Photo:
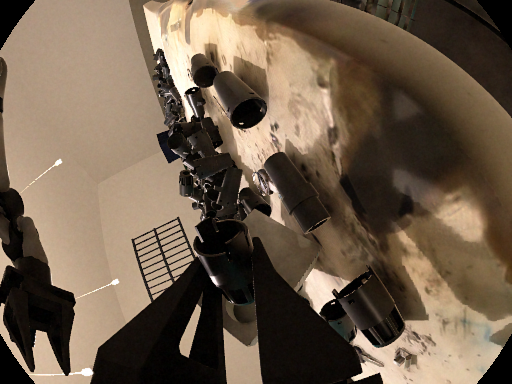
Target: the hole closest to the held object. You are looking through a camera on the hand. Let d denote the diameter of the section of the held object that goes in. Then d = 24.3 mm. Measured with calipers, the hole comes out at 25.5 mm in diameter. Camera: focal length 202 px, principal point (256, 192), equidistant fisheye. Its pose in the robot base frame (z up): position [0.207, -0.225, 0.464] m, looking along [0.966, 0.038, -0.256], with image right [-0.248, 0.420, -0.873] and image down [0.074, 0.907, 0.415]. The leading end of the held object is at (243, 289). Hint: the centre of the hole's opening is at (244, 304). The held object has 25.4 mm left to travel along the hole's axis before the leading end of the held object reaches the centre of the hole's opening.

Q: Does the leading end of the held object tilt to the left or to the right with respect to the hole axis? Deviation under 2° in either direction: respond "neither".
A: Right

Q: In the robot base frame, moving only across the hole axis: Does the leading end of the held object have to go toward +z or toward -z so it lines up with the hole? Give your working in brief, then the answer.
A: Move to the right ≈ -3.2 mm, along [-0.32, 0.36, -0.88]
Move toward the bottom of the picture ≈ 3.9 mm, along [-0.59, 0.65, 0.48]
z: -3.2 × -0.88 + 3.9 × 0.48 = 4.7 mm
=> +z

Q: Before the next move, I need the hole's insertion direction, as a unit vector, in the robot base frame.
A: [0.74, 0.67, 0.00]

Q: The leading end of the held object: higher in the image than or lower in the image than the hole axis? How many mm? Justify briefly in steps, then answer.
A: Leading end at (243, 289), hole at (244, 304)
Gap along the axis ≈ 25.4 mm
Pushed straight in, it lands at (249, 298)
Its miss has a component of 5.7 px toward the top of the picture
Scale that way ≈ 1.46 px/mm
Offset = 5.7 / 1.46 = 3.9 mm
=> Higher, 3.9 mm

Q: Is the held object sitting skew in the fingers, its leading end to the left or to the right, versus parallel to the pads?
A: Right

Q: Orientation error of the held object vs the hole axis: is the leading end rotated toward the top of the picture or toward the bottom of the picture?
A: Down

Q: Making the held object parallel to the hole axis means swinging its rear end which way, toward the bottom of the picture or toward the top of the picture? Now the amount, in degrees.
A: Down, 21°

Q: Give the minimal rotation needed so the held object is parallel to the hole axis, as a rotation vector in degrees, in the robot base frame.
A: [-2, 2, -23]

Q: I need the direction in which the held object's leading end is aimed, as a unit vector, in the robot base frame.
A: [0.42, 0.90, 0.05]

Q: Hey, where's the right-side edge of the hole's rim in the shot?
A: (264, 304)

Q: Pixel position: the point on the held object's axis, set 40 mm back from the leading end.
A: (218, 233)

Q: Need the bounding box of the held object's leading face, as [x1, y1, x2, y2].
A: [225, 274, 263, 306]

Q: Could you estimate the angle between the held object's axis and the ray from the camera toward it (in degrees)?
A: 39°

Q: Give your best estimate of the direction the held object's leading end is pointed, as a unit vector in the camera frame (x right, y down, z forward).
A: [0.23, 0.87, 0.43]

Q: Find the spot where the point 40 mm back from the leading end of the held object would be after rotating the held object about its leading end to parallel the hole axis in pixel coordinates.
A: (227, 262)

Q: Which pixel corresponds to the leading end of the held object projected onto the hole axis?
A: (237, 296)
